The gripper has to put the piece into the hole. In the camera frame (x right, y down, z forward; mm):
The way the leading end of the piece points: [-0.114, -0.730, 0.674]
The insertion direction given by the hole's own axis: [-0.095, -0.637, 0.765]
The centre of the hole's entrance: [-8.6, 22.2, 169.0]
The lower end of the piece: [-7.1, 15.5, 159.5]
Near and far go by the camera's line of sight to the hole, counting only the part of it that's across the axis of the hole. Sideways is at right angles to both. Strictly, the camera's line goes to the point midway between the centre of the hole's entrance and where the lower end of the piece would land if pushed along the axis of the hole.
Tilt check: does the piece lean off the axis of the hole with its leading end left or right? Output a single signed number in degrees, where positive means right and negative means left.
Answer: -1
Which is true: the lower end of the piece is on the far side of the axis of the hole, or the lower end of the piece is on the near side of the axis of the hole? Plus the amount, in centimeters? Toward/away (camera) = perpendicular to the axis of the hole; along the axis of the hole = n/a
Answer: Near side, 1.11 cm
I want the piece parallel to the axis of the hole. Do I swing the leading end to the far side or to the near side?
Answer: Far side
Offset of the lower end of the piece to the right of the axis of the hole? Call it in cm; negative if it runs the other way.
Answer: 0.15
